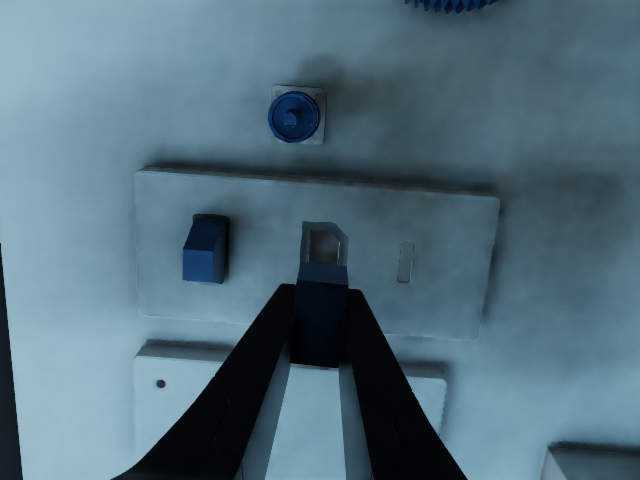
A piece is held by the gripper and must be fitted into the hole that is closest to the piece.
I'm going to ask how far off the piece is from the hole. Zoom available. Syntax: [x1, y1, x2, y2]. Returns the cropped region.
[210, 220, 370, 380]
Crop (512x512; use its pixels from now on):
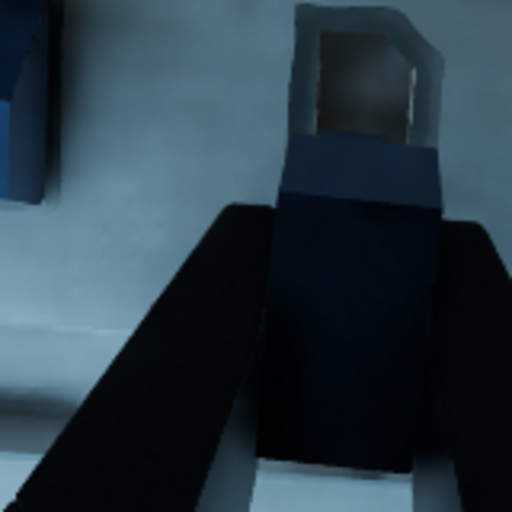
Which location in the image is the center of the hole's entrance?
[363, 120]
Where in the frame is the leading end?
[354, 222]
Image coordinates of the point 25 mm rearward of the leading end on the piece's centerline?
[346, 326]
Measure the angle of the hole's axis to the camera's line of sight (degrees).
17°
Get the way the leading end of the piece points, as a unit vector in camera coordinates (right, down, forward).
[0.03, -0.22, 0.98]
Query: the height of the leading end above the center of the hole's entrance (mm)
24.5 mm
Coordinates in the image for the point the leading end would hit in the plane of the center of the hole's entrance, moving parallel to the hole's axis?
[359, 137]
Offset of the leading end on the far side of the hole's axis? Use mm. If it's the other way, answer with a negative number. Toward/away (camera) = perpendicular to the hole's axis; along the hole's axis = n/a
1.8
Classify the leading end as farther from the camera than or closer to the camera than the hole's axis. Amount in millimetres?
farther, 1.8 mm
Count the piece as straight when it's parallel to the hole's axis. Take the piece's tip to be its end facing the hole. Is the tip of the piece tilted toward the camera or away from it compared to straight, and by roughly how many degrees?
Away from the camera, 3°
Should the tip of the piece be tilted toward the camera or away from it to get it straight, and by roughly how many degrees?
Toward the camera, 3°
